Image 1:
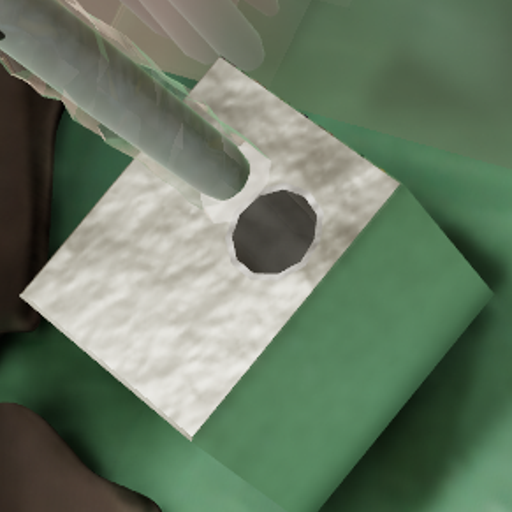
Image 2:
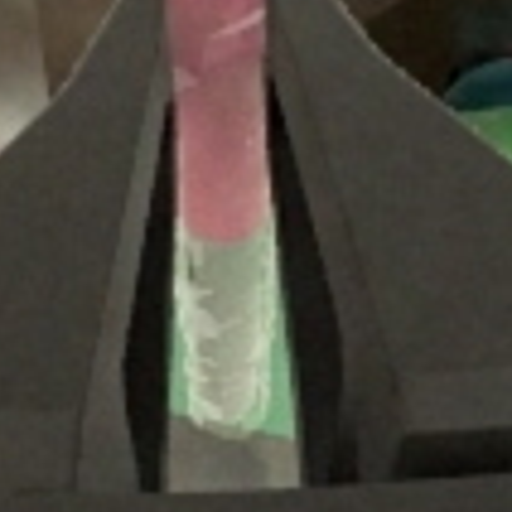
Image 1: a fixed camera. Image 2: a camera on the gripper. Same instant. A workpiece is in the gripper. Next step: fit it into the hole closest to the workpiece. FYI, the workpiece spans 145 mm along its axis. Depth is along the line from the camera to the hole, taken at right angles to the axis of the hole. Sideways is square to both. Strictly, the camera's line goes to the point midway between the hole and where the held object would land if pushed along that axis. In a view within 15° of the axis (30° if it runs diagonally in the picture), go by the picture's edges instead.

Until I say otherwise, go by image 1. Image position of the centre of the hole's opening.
(274, 232)
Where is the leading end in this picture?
(234, 182)
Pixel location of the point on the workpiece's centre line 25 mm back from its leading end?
(143, 112)
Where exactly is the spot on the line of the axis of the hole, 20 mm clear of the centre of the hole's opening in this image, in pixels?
(231, 188)
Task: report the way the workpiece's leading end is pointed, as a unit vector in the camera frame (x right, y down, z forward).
[0.57, 0.43, 0.70]
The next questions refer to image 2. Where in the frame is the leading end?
(229, 403)
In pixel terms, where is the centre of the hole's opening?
(231, 481)
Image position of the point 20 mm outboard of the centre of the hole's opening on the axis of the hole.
(230, 427)
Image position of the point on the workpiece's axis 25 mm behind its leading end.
(228, 355)
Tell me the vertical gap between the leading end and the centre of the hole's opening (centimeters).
2.42
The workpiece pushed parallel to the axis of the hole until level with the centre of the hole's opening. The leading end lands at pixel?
(230, 470)
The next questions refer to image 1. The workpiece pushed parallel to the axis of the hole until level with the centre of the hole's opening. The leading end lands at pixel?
(287, 235)
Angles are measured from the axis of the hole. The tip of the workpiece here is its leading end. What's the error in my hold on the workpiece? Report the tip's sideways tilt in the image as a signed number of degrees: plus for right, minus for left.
6°
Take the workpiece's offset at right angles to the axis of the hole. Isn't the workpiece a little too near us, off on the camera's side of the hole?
Yes
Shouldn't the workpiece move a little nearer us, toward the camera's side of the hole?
No
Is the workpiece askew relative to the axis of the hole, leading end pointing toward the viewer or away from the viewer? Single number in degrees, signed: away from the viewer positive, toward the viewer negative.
-16
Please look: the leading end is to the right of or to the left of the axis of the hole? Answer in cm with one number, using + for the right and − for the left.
0.13
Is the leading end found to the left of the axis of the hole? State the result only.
No
